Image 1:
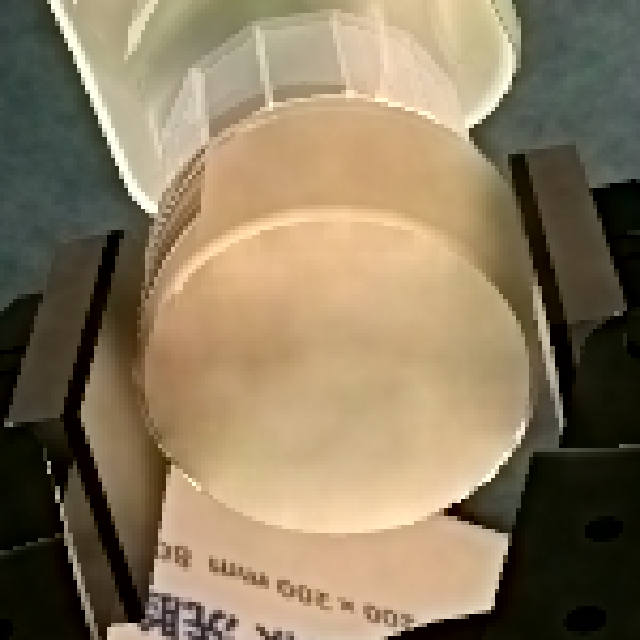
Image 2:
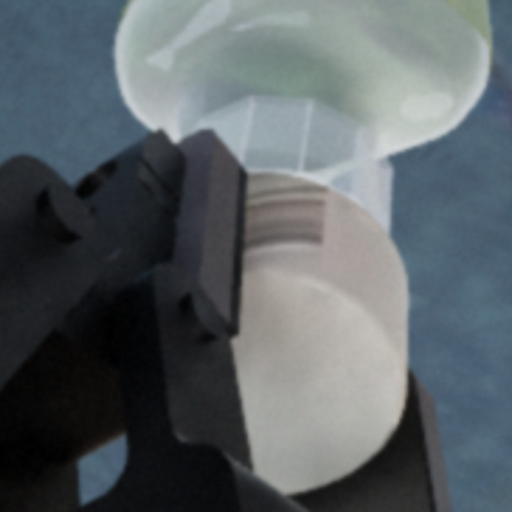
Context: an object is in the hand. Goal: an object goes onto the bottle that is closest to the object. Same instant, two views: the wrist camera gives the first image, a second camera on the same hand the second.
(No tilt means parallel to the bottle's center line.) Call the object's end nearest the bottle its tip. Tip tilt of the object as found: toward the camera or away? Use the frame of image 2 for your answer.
As found, the tip is tilted 9° away from the camera.
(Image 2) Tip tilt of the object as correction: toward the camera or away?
As correction, the tip should be tilted 9° toward the camera.
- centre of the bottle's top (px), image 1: (329, 226)
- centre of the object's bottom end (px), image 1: (338, 269)
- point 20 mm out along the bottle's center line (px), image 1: (352, 350)
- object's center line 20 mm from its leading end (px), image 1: (336, 385)
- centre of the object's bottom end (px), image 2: (264, 296)
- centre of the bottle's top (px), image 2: (271, 259)
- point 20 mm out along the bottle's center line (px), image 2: (254, 366)
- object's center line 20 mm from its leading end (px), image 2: (251, 393)
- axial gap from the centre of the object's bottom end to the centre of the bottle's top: 7 mm
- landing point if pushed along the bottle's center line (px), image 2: (270, 260)
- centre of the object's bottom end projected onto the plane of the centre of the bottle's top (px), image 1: (330, 228)
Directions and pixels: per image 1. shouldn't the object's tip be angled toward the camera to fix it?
yes
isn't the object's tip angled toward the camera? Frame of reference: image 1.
no
